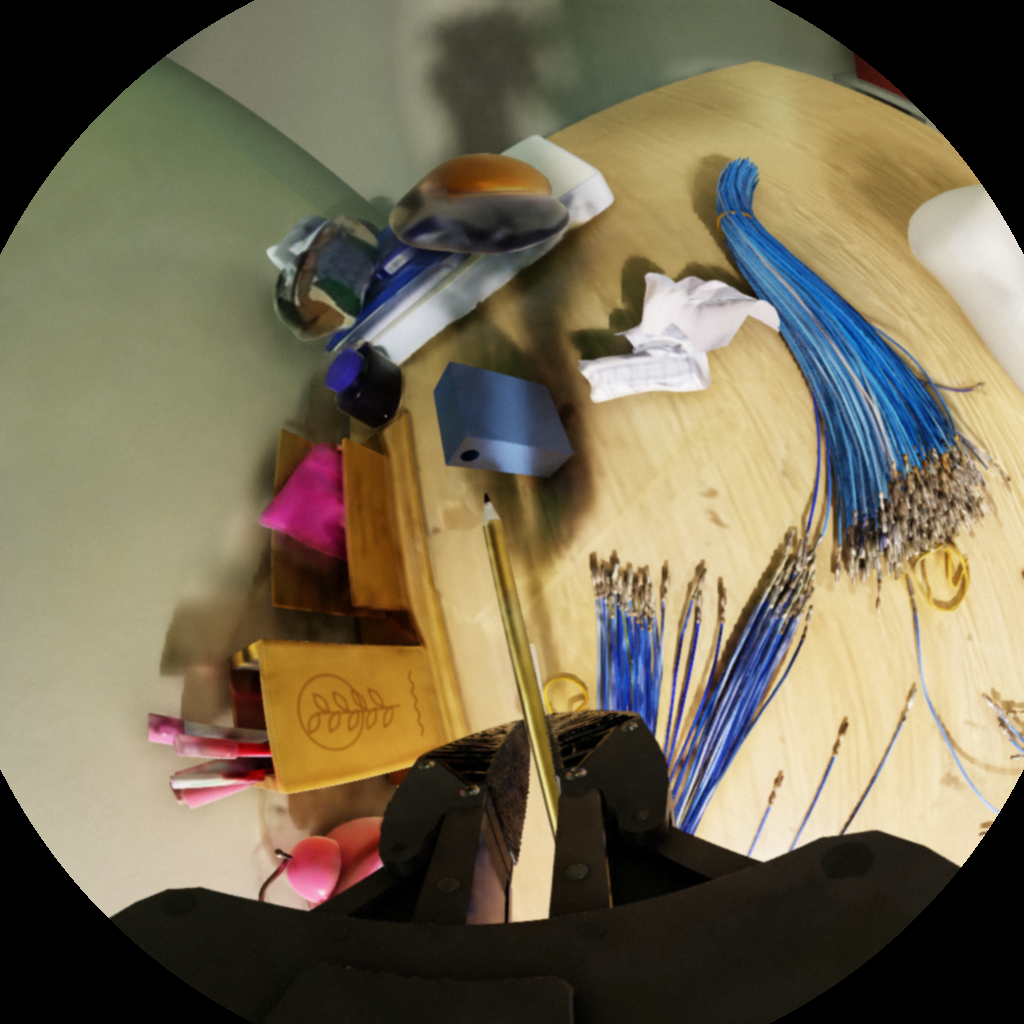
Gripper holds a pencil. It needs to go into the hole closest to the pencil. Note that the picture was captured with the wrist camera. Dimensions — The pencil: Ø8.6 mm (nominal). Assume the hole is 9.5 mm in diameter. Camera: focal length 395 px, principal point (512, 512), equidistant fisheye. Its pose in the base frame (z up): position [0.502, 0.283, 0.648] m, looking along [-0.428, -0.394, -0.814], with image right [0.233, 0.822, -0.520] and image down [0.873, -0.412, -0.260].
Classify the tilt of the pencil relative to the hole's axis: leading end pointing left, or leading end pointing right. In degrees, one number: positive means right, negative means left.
1
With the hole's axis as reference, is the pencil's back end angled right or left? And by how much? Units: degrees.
left, 1 degree
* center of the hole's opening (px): (469, 455)
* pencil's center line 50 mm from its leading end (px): (509, 604)
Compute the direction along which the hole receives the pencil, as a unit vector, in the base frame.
[-1.00, 0.00, 0.00]
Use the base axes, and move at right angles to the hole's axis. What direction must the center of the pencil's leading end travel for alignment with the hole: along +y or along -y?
-y
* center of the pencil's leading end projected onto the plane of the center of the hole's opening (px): (474, 447)
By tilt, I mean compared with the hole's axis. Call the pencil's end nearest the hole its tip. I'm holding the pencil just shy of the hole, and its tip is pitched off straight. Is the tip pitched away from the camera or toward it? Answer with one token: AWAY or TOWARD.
TOWARD
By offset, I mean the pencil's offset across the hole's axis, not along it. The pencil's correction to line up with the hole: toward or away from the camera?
Away
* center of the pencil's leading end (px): (485, 493)
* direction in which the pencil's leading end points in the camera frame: [-0.21, -0.91, 0.36]
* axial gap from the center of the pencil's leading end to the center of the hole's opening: 26 mm
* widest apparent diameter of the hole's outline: 19 px
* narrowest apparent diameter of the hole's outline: 11 px
